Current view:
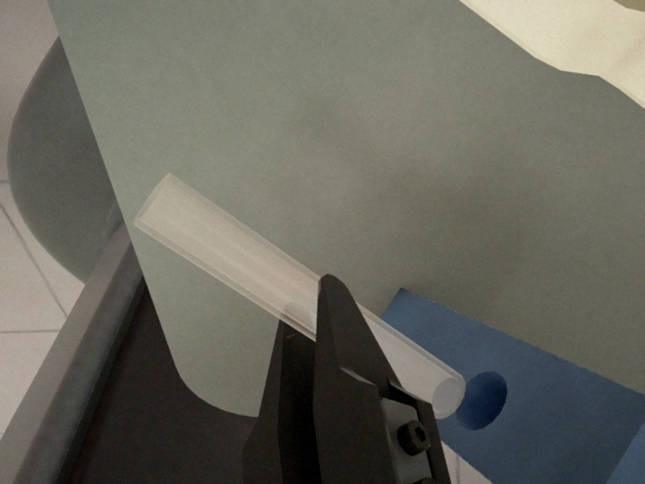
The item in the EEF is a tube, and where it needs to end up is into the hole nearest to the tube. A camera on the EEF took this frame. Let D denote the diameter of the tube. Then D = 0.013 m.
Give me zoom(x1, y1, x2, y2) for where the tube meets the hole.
zoom(370, 294, 560, 484)
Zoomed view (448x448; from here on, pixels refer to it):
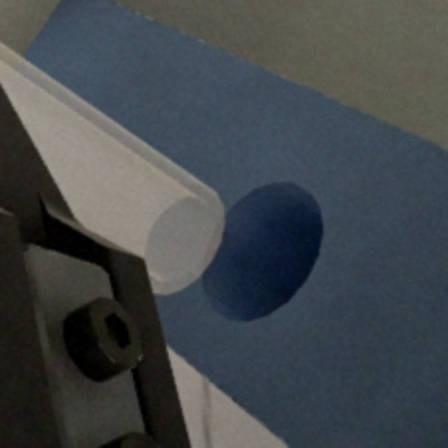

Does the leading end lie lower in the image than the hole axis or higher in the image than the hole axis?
lower

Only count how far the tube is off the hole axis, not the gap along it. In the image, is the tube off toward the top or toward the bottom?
Bottom

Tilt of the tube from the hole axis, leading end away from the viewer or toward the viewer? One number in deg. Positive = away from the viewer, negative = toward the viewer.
0

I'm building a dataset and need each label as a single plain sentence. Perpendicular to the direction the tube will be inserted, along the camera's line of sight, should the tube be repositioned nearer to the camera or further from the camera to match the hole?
It should be repositioned further from the camera.

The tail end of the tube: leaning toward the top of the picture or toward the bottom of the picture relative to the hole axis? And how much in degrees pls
1° down

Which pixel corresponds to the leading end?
(178, 238)

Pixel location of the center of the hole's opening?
(260, 250)

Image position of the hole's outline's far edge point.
(219, 221)

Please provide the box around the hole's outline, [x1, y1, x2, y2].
[202, 182, 322, 322]

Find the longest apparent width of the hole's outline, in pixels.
152

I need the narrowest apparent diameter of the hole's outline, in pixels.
105

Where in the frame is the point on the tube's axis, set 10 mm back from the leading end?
(114, 195)

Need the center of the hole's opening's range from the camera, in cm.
18.2 cm

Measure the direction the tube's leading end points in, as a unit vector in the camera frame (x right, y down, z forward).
[0.76, 0.55, 0.36]

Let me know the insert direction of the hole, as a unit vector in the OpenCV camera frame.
[0.75, 0.56, 0.36]

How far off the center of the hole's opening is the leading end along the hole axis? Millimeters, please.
15.0 mm

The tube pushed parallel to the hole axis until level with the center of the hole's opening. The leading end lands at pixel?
(269, 302)

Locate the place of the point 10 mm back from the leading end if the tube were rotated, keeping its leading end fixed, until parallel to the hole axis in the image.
(114, 193)
